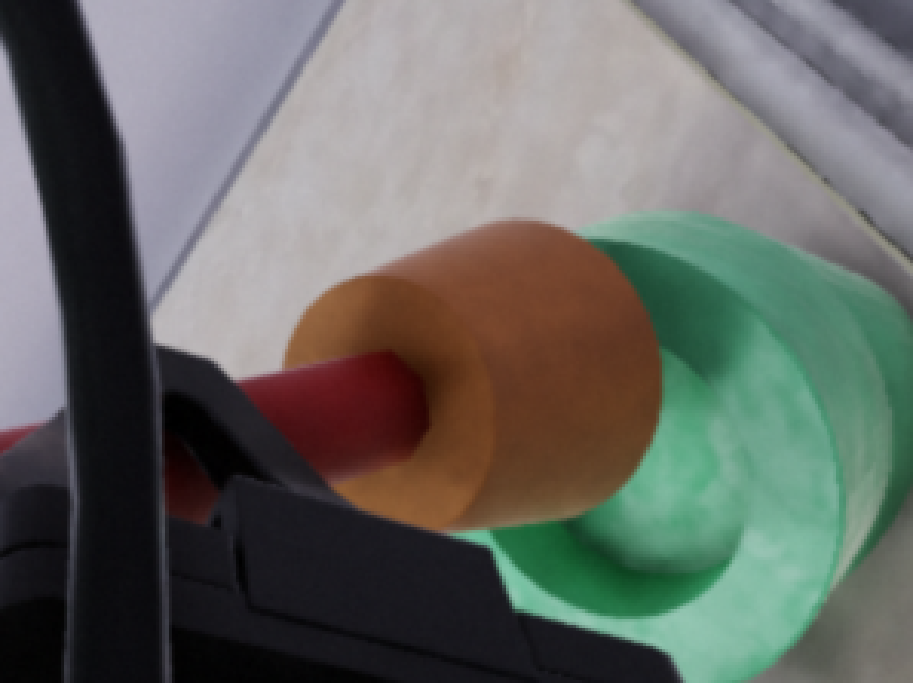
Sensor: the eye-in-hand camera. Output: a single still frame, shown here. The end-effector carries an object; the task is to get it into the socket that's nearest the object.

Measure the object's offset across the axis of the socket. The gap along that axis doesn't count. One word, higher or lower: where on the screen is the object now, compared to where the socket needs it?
higher

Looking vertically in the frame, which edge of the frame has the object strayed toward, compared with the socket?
The top edge

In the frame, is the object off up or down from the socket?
up

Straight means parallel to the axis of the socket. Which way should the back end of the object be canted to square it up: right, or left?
It should be canted right.

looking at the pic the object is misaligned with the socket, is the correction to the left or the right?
to the right

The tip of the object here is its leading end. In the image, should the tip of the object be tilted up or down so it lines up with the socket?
up
